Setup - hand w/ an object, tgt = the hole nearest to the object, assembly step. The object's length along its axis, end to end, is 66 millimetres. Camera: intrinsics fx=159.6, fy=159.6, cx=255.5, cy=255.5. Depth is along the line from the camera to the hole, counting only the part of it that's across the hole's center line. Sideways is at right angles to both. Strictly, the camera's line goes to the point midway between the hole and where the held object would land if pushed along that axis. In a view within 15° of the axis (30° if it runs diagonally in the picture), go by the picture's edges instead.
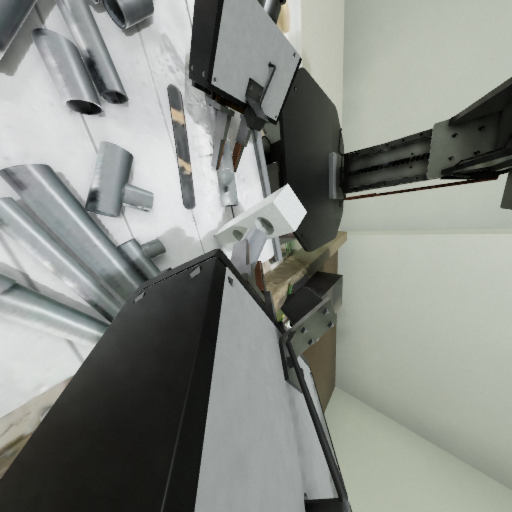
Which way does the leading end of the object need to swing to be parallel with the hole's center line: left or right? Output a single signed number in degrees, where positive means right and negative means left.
8
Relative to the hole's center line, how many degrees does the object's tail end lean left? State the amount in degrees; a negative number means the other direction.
-8
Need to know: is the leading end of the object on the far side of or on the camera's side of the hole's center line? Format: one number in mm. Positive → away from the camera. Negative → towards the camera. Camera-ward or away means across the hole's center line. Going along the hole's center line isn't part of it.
4
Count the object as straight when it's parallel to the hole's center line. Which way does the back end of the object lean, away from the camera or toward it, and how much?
Toward the camera, 13 degrees.
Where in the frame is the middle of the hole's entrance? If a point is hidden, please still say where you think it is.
[264, 226]
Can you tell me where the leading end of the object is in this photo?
[256, 236]
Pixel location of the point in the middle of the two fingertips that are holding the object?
[248, 254]
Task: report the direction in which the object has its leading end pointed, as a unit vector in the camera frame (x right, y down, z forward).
[0.30, -0.71, 0.64]
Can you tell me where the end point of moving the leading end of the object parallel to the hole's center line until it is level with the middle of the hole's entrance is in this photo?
[262, 227]
